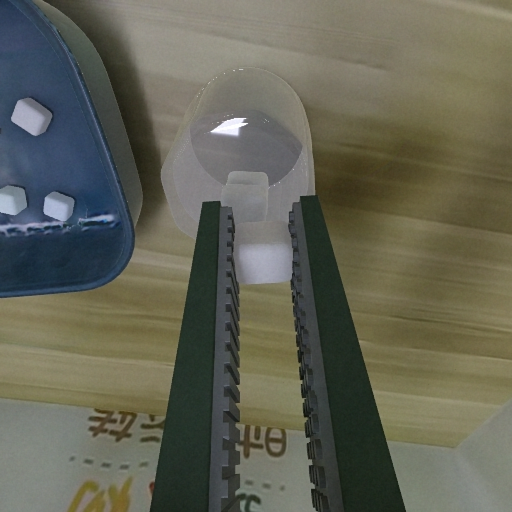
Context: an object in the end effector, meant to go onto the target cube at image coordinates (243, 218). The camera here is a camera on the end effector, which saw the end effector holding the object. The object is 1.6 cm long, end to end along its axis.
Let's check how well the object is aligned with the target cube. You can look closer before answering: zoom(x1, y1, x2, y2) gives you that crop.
zoom(190, 150, 320, 280)
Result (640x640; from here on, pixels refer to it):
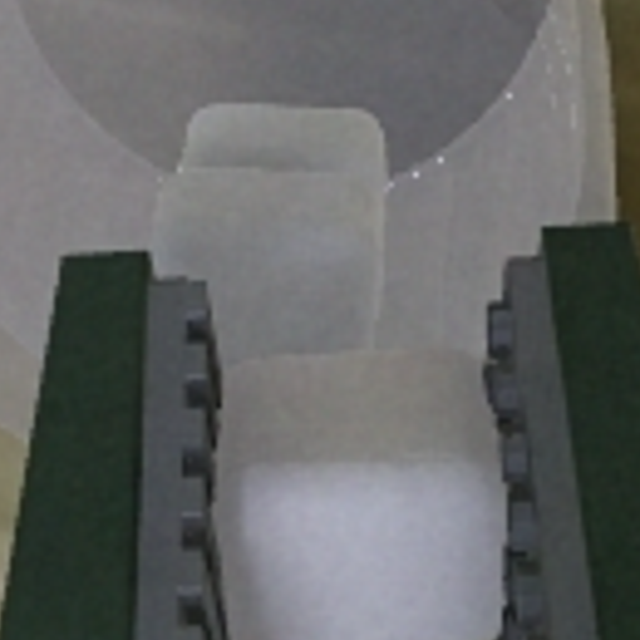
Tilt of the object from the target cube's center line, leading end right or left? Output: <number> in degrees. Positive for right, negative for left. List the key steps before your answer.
Leading end at (355, 427)
10 mm back along its center line: (359, 517)
If it were straight, that would be at (355, 520)
The difference has a component of 3.7 px right
At about 17.7 px/mm, that's 3.7 / 17.7 = 0.2 mm
Its rear end leans asin(0.2 / 10) = 1° that way, so its leading end points left
Answer: -1
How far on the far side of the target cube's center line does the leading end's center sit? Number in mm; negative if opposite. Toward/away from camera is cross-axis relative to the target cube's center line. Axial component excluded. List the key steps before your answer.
Leading end at (355, 427), target cube at (261, 338)
Gap along the axis ≈ 15.9 mm
Pushed straight on, it lands at (354, 308)
Its miss has a component of 34.2 px toward the camera
Scale that way ≈ 12.65 px/mm
Offset = 34.2 / 12.65 = 2.7 mm
Answer: -2.7
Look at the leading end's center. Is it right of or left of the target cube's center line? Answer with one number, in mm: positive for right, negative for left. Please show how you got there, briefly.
Leading end at (355, 427), target cube at (261, 338)
Gap along the axis ≈ 15.9 mm
Pushed straight on, it lands at (354, 308)
Its miss has a component of 91.8 px right
Scale that way ≈ 14.18 px/mm
Offset = 91.8 / 14.18 = 6.5 mm
Answer: 6.5
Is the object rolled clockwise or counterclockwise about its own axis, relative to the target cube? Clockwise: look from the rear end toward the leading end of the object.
Counterclockwise
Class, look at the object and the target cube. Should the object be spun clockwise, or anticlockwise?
clockwise
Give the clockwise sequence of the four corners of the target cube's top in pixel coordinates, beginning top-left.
(154, 235), (373, 245), (360, 433), (158, 424)
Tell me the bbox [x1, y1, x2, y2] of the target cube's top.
[154, 235, 373, 433]
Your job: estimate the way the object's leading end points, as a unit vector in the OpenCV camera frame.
[-0.01, -0.56, 0.83]
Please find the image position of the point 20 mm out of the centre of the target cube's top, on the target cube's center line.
(246, 495)
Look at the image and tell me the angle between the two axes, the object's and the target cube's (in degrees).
2 deg
